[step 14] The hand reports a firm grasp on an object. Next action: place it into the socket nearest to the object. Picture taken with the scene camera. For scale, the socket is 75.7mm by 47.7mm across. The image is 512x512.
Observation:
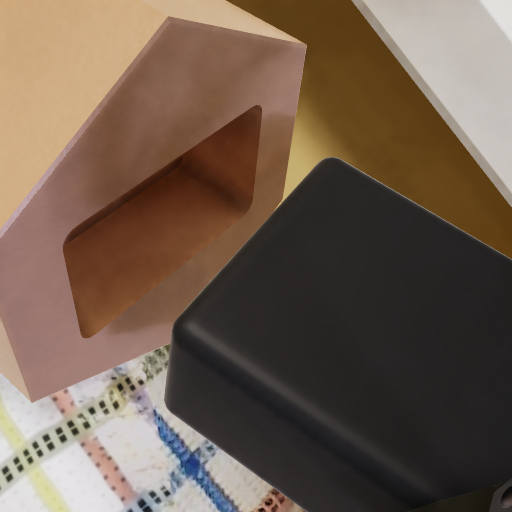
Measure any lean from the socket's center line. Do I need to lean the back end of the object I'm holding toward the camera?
Yes.

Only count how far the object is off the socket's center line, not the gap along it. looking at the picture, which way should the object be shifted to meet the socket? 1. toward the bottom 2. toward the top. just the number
2

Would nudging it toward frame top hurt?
No

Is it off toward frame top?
No
